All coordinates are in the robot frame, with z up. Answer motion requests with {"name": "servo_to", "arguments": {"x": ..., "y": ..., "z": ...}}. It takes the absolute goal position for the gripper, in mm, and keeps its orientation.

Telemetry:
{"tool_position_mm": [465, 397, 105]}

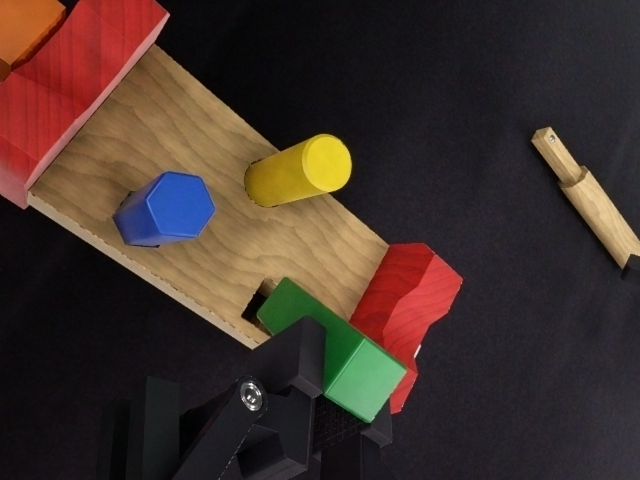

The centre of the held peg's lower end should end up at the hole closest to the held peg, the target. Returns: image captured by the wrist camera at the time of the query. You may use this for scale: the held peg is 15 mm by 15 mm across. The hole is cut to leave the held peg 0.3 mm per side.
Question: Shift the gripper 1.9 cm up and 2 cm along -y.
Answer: {"name": "servo_to", "arguments": {"x": 465, "y": 377, "z": 124}}
